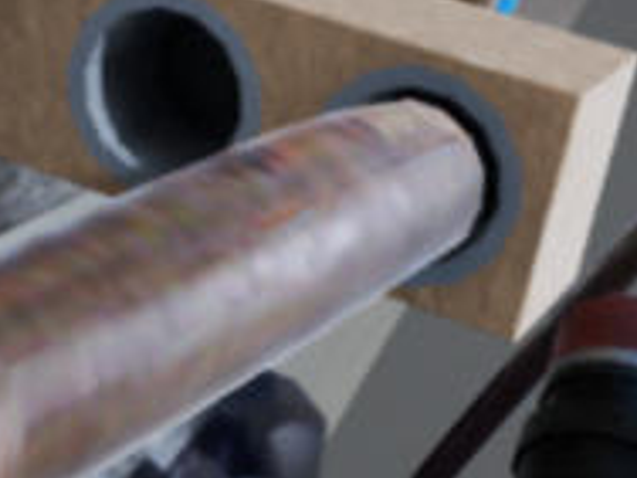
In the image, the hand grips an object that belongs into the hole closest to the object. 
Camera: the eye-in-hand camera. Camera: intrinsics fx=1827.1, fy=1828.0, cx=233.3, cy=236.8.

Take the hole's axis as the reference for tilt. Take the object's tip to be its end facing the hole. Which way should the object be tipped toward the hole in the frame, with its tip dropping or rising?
rising
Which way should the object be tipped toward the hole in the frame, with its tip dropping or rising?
rising
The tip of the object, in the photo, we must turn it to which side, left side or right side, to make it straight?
left
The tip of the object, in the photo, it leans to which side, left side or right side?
right
